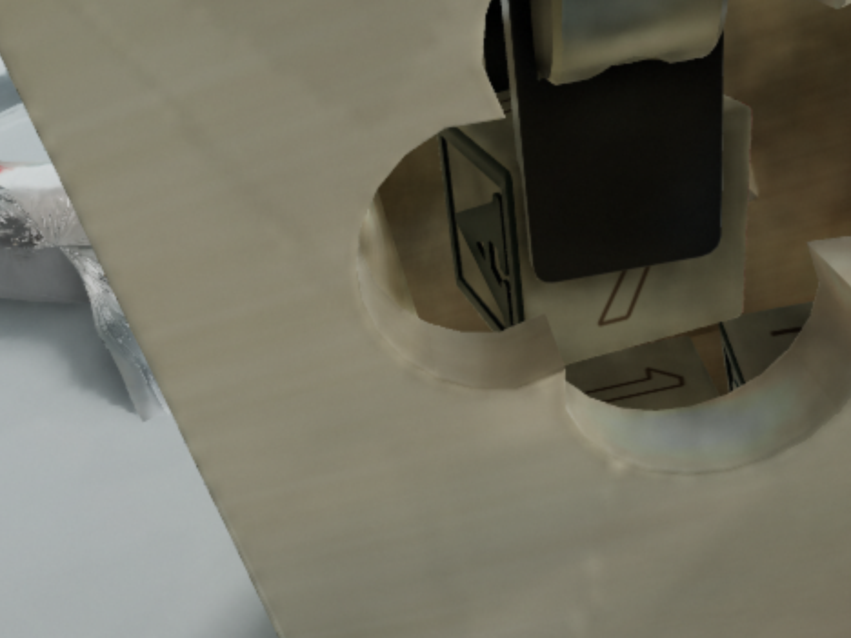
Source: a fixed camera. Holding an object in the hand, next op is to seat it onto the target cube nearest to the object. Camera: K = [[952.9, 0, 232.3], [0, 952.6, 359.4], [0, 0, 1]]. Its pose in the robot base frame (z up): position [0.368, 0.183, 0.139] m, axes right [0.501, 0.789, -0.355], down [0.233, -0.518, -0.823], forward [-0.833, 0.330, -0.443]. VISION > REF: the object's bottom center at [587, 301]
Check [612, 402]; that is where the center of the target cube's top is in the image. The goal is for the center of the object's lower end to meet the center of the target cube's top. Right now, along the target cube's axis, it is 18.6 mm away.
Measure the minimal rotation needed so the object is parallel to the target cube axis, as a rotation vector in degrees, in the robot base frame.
[5, -6, 0]
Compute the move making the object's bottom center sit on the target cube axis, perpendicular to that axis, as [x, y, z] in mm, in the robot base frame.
[0.3, 0.1, 0.0]
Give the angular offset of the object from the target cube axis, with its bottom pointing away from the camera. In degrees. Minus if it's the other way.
1
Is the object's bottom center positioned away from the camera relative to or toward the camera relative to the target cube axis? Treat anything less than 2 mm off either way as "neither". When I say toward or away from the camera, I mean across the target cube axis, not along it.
neither
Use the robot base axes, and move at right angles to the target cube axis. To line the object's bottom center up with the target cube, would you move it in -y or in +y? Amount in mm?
+y, 0.1 mm
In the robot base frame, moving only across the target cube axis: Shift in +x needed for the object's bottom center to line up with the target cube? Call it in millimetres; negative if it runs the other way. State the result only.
0.3
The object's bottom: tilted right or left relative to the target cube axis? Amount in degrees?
left, 8°
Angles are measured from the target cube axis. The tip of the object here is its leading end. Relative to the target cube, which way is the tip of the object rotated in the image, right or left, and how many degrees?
Left, 8 degrees
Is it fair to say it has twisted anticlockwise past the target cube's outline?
Yes
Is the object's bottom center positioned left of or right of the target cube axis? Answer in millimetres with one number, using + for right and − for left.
-0.3
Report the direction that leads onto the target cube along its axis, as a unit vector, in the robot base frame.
[0.00, 0.00, -1.00]
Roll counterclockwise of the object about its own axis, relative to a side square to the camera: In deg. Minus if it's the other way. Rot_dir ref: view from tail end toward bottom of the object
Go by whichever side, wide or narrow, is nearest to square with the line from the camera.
24
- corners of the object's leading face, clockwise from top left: [454, 287], [638, 236], [746, 318], [526, 379]
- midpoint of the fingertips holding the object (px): [587, 204]
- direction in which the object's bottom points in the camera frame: [0.23, 0.83, 0.51]
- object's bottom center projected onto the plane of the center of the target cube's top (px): [609, 401]
